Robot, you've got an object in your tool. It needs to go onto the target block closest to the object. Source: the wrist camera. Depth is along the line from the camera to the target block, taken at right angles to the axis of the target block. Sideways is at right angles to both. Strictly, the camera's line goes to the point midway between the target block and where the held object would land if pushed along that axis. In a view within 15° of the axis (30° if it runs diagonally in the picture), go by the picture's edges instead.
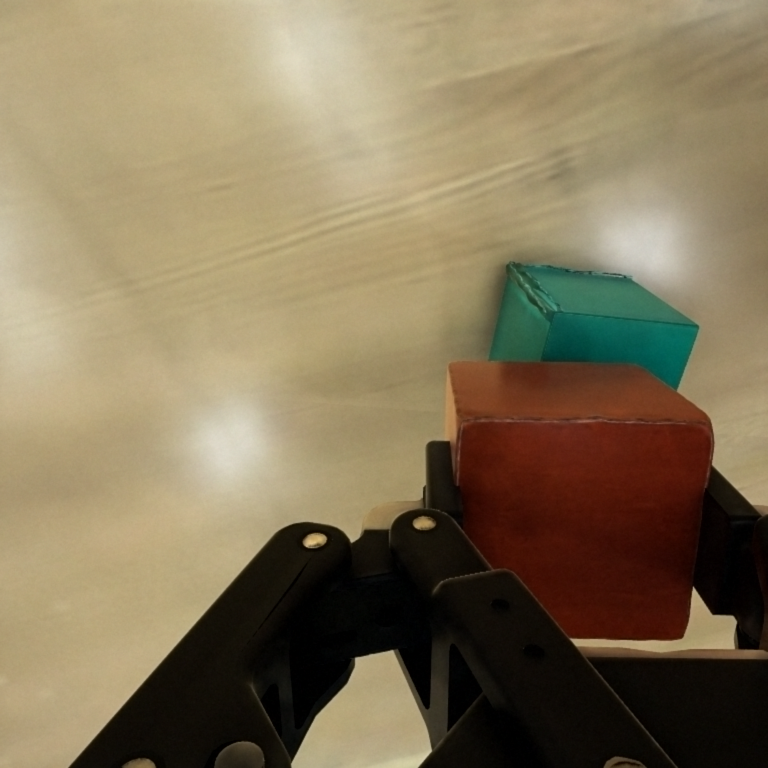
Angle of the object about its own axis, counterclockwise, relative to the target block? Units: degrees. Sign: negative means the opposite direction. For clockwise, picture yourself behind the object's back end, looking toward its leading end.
8
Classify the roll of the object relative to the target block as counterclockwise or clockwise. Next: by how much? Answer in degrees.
8 degrees counterclockwise
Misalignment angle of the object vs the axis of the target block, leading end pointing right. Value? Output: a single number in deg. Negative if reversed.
1
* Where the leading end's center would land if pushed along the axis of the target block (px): (521, 426)
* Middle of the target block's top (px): (604, 389)
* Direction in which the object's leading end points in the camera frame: [0.04, -0.26, 0.96]
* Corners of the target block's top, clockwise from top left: (549, 309), (702, 325), (653, 460), (513, 450)
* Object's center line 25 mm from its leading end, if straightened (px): (568, 502)
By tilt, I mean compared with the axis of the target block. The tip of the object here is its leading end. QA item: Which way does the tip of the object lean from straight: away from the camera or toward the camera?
The tip leans 14° away from the camera.
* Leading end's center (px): (535, 448)
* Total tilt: 14 degrees
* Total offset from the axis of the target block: 26.1 mm
